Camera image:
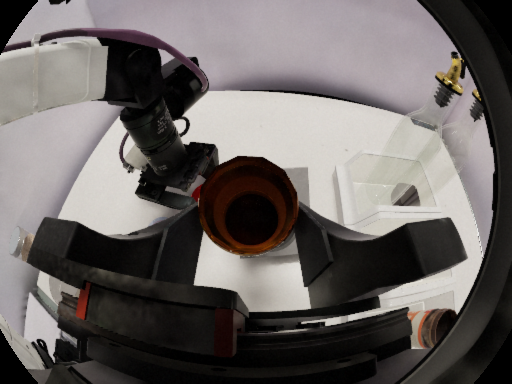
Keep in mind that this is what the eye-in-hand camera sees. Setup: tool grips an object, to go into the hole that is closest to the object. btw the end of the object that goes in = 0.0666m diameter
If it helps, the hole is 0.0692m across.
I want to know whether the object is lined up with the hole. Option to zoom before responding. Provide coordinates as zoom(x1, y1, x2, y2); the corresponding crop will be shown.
zoom(140, 150, 370, 380)
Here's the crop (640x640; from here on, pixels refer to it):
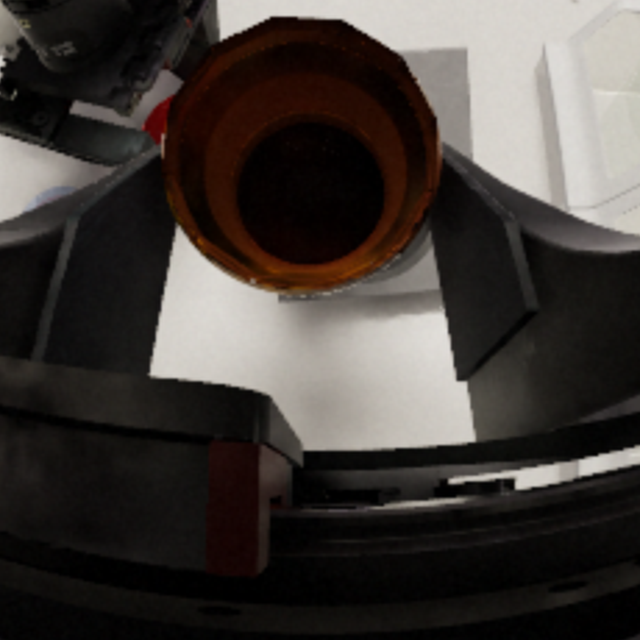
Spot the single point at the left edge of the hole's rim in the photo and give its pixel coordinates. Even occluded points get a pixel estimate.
(296, 208)
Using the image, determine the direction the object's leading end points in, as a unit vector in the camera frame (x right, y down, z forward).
[0.00, 0.21, 0.98]
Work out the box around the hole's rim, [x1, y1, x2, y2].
[296, 138, 435, 274]
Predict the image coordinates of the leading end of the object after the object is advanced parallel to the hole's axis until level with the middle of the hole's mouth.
(311, 188)
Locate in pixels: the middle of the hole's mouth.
(366, 208)
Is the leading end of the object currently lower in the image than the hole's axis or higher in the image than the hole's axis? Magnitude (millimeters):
Higher, 10.0 mm
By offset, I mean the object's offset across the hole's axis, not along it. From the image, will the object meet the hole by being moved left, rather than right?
No
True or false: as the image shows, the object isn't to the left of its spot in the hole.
False
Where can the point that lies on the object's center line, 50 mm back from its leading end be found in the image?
(308, 185)
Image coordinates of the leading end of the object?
(310, 195)
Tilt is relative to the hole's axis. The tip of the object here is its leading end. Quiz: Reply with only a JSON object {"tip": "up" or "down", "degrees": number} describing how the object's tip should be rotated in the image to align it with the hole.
{"tip": "up", "degrees": 15}
